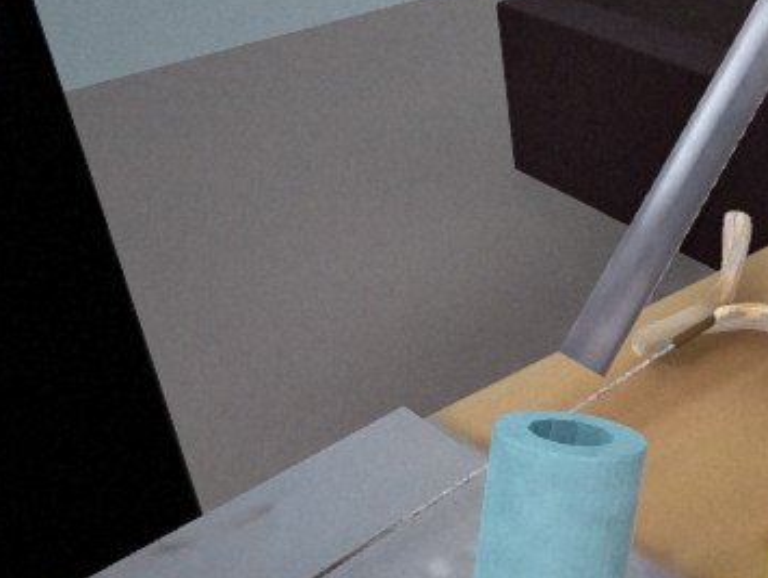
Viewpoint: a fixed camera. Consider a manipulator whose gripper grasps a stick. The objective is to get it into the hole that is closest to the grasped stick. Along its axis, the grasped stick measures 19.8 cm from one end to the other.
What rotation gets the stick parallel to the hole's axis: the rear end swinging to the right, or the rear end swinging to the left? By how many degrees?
Left, 21.3°

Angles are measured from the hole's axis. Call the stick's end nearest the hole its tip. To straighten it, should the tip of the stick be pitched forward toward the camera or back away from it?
The tip should be pitched back away from the camera.

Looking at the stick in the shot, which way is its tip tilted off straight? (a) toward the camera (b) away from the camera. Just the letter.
a

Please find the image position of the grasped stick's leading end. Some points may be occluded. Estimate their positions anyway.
[581, 365]

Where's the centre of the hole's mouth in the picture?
[571, 432]

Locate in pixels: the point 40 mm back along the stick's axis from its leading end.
[734, 95]

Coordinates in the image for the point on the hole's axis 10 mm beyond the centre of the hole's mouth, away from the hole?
[582, 358]

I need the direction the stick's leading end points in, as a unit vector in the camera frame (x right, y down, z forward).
[-0.49, 0.87, -0.01]

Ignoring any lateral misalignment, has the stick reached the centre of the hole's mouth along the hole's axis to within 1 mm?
No

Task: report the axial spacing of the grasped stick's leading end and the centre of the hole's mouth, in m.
0.009 m

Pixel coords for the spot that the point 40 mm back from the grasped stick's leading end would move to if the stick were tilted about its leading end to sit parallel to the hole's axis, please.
[627, 48]

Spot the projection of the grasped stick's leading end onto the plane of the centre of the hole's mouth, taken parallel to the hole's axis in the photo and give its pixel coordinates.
[571, 432]
